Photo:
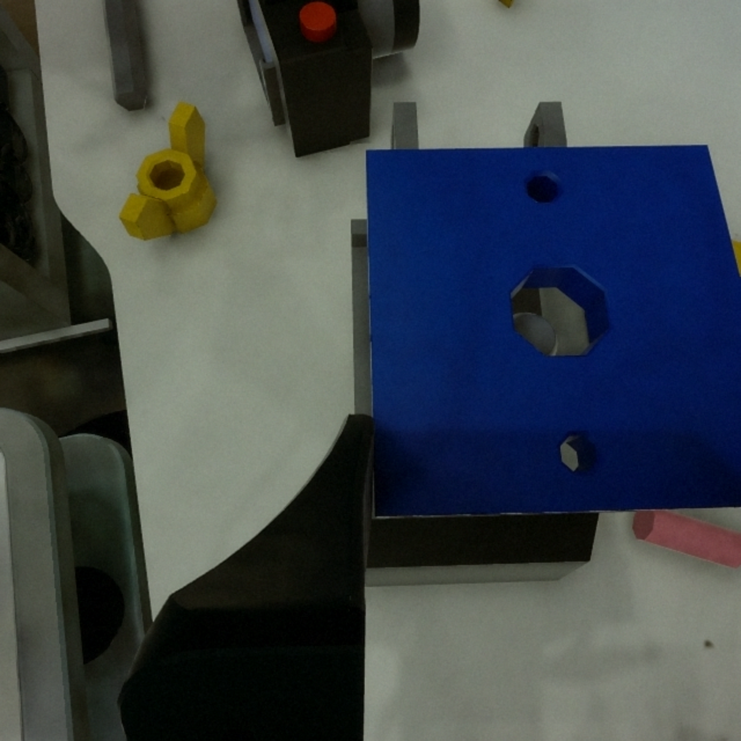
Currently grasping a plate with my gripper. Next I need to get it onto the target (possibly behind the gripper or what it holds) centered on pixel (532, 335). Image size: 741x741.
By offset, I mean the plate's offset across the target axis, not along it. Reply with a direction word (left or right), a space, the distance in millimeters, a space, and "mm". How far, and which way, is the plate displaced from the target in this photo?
right 2.3 mm

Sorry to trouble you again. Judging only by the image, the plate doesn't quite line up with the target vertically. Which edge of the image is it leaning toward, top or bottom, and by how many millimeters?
Top, 1.3 mm

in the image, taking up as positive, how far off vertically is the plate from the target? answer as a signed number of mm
+1.3 mm
